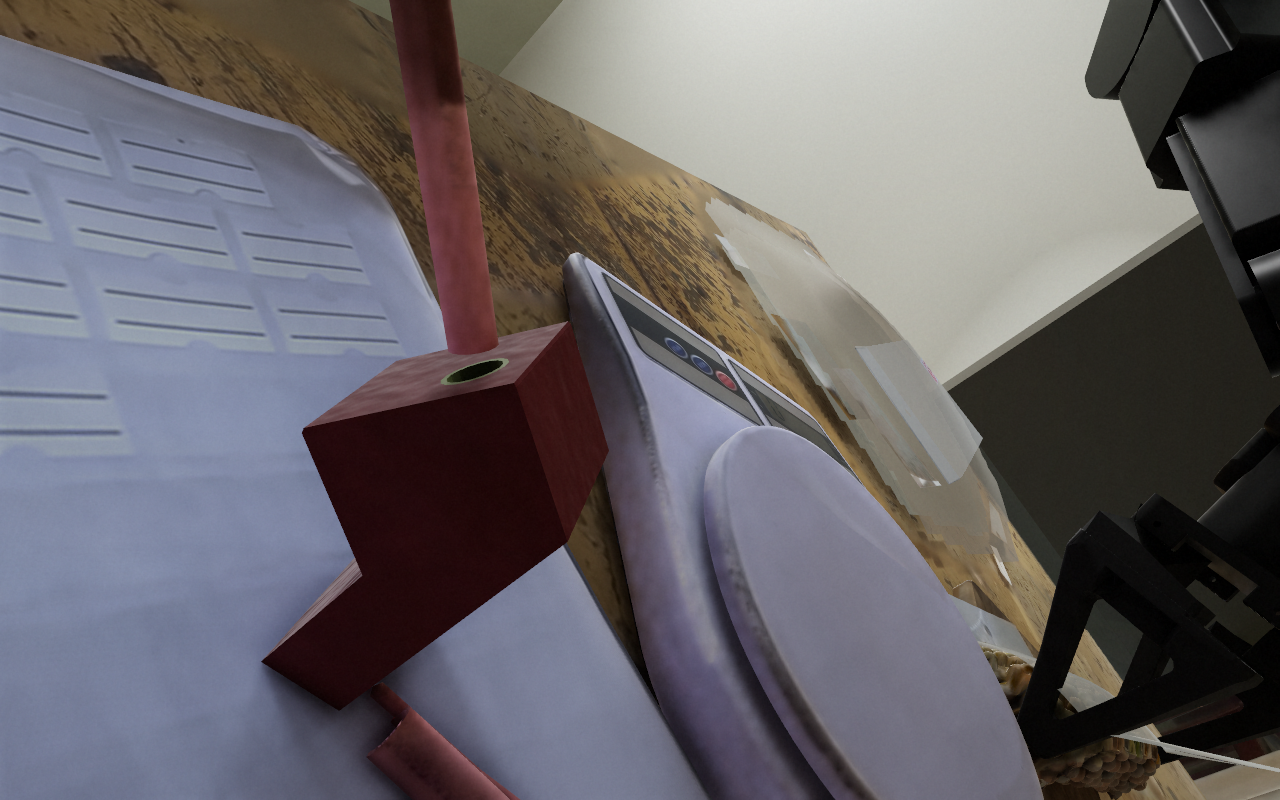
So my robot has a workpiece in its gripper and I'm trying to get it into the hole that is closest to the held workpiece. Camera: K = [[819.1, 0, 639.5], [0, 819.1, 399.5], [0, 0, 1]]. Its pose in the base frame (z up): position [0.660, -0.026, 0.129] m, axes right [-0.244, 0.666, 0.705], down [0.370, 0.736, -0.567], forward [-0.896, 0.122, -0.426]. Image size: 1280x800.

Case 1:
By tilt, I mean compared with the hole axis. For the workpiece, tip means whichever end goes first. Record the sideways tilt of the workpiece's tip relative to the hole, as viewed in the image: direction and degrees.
Left, 10°
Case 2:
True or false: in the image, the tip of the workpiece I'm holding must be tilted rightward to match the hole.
True
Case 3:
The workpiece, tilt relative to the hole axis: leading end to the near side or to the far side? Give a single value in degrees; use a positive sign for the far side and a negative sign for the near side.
6
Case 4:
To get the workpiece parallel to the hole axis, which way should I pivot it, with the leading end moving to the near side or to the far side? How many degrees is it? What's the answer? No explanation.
near side, 6 degrees
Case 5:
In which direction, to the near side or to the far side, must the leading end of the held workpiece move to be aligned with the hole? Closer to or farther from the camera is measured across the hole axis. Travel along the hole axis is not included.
far side
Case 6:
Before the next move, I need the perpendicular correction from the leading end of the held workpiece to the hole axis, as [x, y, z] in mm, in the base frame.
[-2.3, -1.0, -1.9]
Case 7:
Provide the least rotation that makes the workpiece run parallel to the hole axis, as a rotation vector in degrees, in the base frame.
[11, 0, 0]
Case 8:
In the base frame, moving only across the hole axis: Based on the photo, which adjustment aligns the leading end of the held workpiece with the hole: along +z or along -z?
-z
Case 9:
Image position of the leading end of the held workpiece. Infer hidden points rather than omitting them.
[474, 353]
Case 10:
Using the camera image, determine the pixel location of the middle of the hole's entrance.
[474, 371]
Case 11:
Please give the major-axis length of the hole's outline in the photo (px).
59 px
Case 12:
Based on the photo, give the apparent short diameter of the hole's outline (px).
13 px
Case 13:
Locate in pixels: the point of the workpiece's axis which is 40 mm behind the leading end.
[424, 28]
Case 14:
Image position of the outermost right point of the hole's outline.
[503, 361]
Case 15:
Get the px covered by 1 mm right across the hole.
7.3
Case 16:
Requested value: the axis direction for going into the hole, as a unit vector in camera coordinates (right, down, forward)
[0.26, 0.92, 0.31]
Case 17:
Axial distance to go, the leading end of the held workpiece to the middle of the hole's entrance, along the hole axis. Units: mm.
3.0 mm
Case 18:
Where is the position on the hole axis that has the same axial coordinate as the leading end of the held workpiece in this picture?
[467, 351]
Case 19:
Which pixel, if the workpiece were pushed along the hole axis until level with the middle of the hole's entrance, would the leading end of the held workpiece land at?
[481, 374]
